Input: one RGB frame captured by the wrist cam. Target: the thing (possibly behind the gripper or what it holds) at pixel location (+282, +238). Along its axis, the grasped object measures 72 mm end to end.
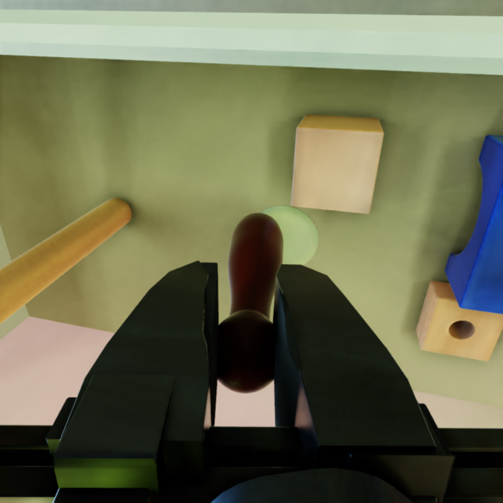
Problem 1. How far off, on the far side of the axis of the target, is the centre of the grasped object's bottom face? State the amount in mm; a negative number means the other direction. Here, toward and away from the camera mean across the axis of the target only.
-16.8
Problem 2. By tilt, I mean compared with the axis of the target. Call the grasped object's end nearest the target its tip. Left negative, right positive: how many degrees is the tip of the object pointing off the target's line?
-10°
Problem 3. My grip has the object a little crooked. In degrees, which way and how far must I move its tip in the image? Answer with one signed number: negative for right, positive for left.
-10°
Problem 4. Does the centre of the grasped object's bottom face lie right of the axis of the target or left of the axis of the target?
Left
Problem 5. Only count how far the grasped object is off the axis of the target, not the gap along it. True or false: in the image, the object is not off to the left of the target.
False
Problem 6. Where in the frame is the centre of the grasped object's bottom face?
[258, 232]
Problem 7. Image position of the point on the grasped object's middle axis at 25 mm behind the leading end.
[254, 267]
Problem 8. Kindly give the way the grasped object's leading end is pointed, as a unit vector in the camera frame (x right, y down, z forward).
[0.06, -0.49, 0.87]
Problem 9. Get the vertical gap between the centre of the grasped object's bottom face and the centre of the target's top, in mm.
36.3 mm
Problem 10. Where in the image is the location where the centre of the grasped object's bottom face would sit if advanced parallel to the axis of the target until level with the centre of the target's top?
[275, 200]
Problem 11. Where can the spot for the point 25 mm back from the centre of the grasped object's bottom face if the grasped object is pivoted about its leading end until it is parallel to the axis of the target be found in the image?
[241, 264]
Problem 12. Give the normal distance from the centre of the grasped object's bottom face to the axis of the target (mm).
19.8 mm
